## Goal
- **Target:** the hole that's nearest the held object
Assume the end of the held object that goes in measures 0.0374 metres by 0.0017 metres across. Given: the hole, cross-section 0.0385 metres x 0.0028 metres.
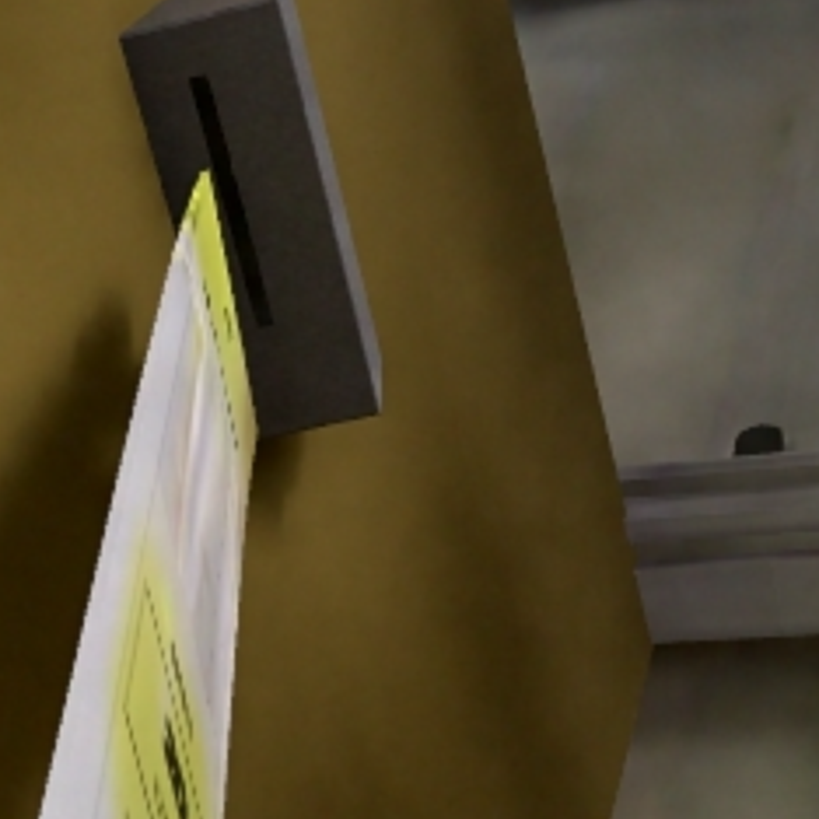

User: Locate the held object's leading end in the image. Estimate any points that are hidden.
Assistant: (230, 305)
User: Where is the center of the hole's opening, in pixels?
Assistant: (233, 205)
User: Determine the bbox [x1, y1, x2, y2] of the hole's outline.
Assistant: [188, 73, 274, 328]
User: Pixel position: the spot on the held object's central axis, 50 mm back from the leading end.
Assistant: (217, 411)
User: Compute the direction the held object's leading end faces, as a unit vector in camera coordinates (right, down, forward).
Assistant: [-0.01, -0.43, 0.90]
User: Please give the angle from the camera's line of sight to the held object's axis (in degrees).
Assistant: 14°
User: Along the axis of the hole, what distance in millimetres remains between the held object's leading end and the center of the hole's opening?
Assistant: 21.1 mm
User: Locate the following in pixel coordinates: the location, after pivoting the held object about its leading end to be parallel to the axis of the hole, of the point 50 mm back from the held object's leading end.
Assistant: (204, 455)
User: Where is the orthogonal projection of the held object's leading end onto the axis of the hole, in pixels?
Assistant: (224, 254)
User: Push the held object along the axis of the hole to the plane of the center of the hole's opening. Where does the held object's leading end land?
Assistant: (238, 254)
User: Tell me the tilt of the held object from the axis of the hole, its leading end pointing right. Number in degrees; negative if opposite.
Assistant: -1
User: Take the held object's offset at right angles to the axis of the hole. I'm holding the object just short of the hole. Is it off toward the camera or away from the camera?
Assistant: It's off away from the camera.
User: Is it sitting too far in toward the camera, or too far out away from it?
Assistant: Too far out away from it
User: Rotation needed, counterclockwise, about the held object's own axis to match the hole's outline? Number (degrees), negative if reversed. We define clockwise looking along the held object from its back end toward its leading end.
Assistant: 4
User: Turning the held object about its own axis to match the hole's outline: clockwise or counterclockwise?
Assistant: counterclockwise
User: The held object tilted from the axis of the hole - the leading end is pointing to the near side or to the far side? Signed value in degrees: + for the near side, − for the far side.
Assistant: -7
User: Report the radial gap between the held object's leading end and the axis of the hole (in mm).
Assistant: 7.4 mm
